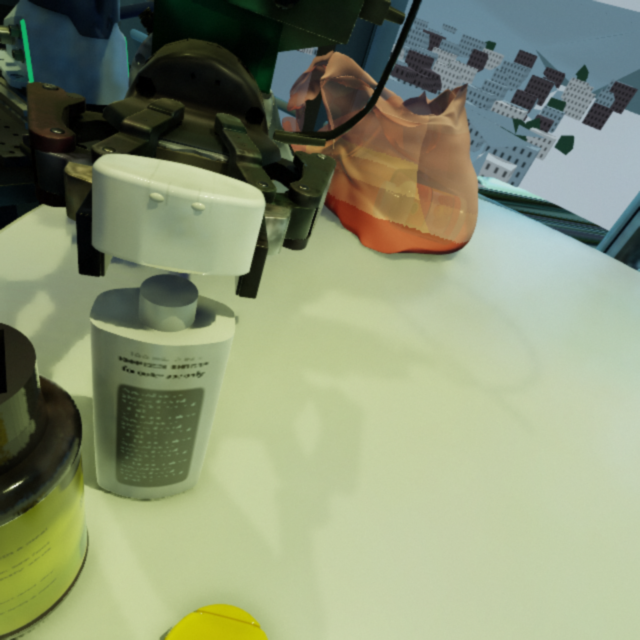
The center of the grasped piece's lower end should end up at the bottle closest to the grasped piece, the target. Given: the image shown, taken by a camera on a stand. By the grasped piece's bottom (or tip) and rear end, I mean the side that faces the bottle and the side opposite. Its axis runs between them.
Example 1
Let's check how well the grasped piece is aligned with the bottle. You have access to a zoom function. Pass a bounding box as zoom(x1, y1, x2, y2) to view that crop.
zoom(70, 150, 290, 370)
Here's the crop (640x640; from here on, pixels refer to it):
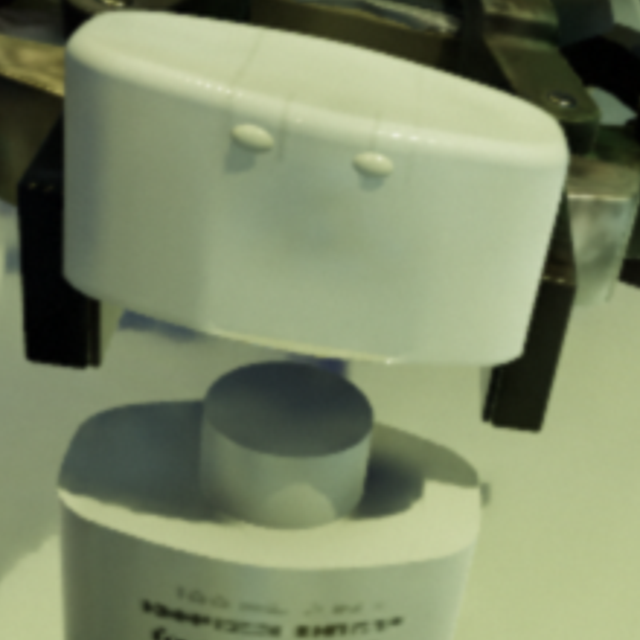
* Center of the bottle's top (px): (290, 407)
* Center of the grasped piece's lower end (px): (309, 294)
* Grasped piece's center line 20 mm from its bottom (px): (332, 109)
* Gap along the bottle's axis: 13.3 mm
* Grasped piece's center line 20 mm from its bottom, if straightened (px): (328, 119)
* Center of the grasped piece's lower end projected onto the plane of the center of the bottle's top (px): (298, 394)
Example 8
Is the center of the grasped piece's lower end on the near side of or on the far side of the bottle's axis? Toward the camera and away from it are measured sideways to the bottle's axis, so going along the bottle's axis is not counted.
Far side
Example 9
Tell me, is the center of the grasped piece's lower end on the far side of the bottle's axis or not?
Yes
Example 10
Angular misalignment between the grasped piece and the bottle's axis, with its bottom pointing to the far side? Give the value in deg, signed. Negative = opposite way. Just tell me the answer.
-8
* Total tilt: 9 degrees
